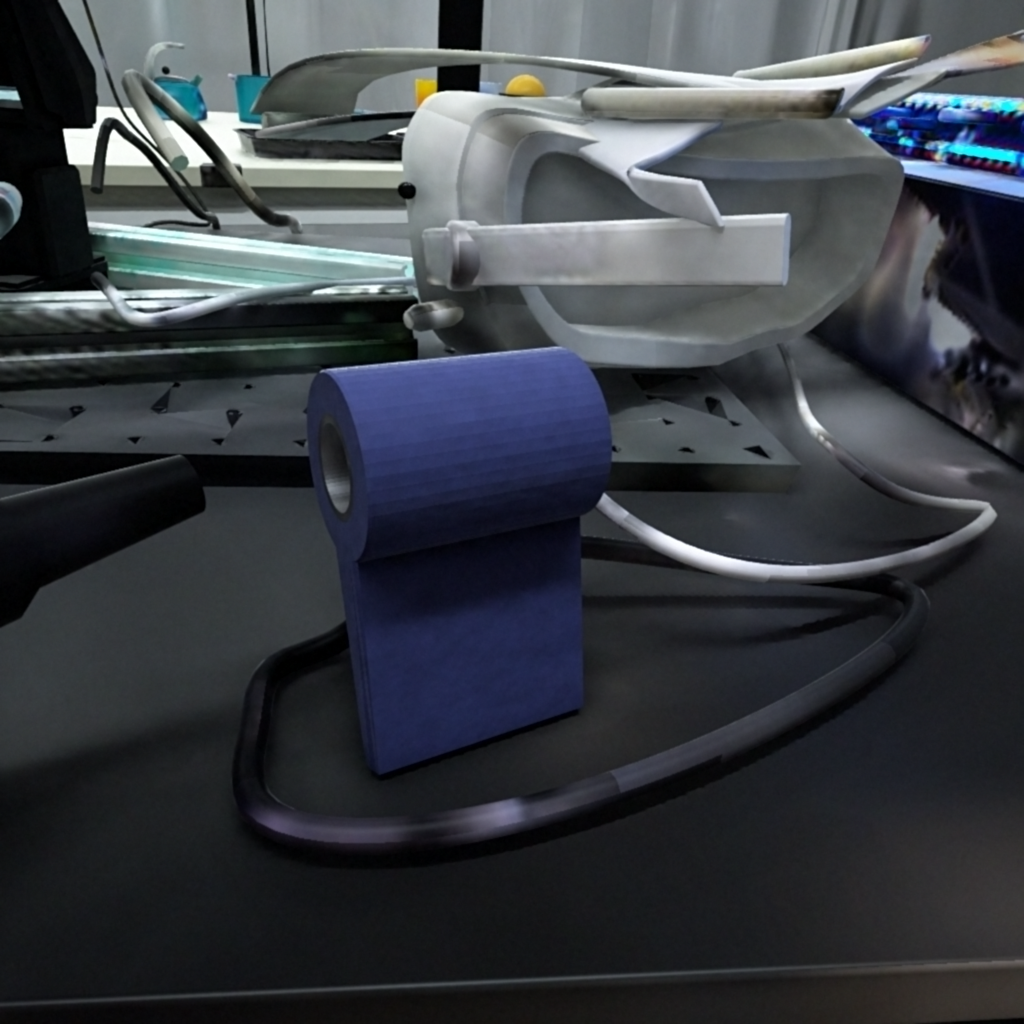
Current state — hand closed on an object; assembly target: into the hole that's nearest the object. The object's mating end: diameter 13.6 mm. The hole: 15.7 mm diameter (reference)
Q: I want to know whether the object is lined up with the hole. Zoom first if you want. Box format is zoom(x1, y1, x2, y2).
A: zoom(0, 210, 510, 720)
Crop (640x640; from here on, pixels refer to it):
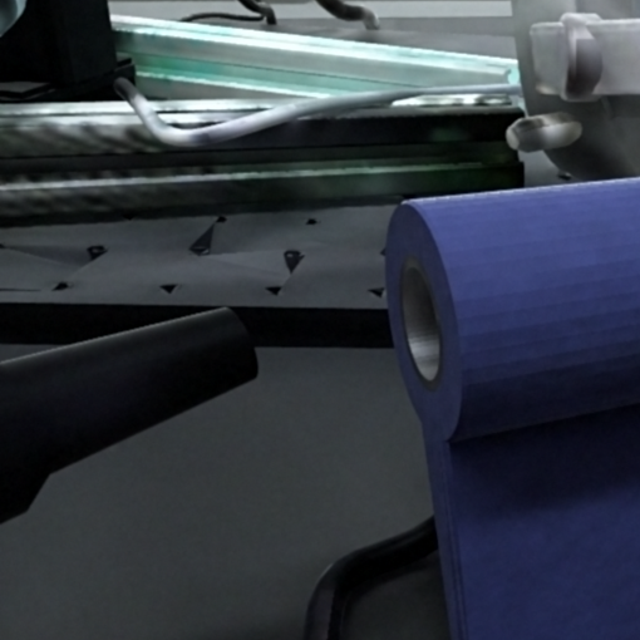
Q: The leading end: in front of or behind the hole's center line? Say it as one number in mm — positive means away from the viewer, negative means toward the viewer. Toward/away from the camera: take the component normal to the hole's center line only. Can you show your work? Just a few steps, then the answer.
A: Leading end at [239, 343], hole at [420, 323]
Gap along the axis ≈ 23.2 mm
Pushed straight in, it lands at [413, 317]
Its miss has a component of 5.9 px away from the viewer
Scale that way ≈ 1.95 px/mm
Offset = 5.9 / 1.95 = 3.0 mm
=> 3.0
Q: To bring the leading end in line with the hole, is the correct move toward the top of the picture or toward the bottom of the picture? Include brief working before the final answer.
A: Leading end at [239, 343], hole at [420, 323]
Gap along the axis ≈ 23.2 mm
Pushed straight in, it lands at [413, 317]
Its miss has a component of 7.3 px toward the top of the picture
Scale that way ≈ 7.21 px/mm
Offset = 7.3 / 7.21 = 1.0 mm
=> down
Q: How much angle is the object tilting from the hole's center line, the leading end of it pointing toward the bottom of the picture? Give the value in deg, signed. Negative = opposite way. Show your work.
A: Leading end at [239, 343]
20 mm back along its center line: [80, 402]
If it were straight, that would be at [67, 369]
The difference has a component of 34.0 px toward the bottom of the picture
At about 8.34 px/mm, that's 34.0 / 8.34 = 4.1 mm
Its rear end leans asin(4.1 / 20) = 12° that way, so its leading end points toward the top of the picture
=> -12
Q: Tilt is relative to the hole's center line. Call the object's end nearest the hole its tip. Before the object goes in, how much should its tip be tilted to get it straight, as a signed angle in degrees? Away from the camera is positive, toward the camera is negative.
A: -11°
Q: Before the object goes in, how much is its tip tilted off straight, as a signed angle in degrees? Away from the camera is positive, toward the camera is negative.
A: +11°
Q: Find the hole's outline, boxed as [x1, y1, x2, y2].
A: [402, 267, 439, 379]
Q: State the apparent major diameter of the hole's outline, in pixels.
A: 114 px
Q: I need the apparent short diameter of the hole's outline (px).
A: 31 px
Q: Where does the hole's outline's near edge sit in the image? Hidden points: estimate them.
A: [436, 321]
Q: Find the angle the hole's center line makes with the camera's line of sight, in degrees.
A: 74°
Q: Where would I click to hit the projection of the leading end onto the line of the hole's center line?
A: [244, 350]
